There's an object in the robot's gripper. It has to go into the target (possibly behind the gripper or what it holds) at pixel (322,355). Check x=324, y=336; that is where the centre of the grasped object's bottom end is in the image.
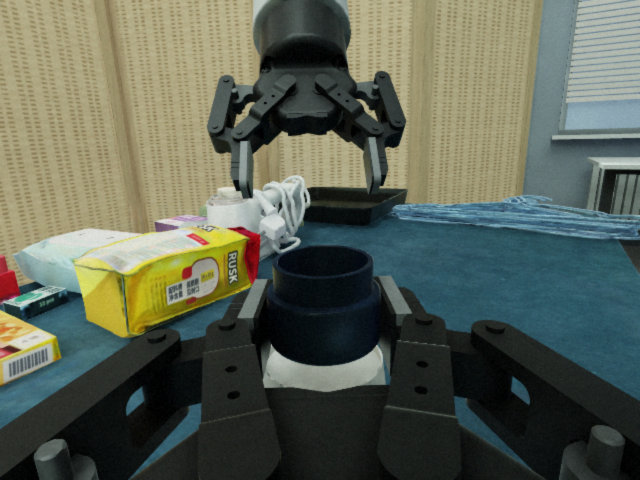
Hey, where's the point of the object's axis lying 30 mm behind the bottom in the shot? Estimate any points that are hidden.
x=322, y=261
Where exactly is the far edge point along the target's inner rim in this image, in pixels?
x=321, y=327
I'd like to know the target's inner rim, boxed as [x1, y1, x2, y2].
[265, 327, 380, 393]
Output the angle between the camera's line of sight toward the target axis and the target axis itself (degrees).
58°
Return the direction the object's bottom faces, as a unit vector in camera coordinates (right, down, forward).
[0.03, 0.96, 0.28]
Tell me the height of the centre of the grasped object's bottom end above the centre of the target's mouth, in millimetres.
21.5 mm
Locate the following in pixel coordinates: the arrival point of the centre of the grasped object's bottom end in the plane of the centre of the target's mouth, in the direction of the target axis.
x=326, y=385
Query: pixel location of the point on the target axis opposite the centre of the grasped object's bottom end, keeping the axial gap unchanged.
x=321, y=311
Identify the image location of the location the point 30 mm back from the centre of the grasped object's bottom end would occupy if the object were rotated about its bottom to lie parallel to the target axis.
x=322, y=261
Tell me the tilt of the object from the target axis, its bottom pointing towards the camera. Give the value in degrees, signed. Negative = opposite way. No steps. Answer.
-1
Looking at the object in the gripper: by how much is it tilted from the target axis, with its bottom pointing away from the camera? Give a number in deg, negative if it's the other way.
1
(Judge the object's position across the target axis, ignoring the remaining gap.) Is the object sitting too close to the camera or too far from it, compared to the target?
Too close
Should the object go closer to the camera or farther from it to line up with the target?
Farther
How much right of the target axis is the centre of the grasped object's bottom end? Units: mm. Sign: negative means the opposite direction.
1.1
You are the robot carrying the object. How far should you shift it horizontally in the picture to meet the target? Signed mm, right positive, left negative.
-1.1 mm
